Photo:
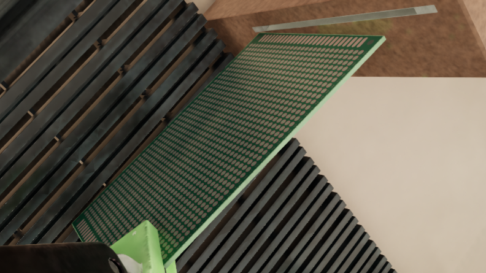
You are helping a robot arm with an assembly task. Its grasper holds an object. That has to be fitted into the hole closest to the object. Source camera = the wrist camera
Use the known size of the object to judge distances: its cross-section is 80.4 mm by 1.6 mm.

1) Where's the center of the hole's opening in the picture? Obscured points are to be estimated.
(326, 21)
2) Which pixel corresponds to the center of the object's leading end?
(312, 35)
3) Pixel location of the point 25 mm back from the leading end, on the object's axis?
(268, 80)
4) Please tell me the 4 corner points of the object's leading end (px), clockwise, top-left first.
(259, 32), (384, 35), (386, 39), (261, 35)
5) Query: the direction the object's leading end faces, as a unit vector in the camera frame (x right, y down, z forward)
[0.70, -0.71, 0.08]
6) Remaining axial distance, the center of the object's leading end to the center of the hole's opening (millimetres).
8.8 mm
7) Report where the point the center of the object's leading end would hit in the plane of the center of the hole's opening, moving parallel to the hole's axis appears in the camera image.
(325, 19)
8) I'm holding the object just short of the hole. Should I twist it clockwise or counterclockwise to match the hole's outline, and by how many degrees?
Clockwise, 2 degrees.
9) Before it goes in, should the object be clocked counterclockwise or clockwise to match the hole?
clockwise
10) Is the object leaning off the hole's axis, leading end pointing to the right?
Yes
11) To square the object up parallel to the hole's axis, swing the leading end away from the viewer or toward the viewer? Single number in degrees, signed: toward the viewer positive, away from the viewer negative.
-7
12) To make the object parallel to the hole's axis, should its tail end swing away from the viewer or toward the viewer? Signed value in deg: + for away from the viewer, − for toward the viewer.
-7
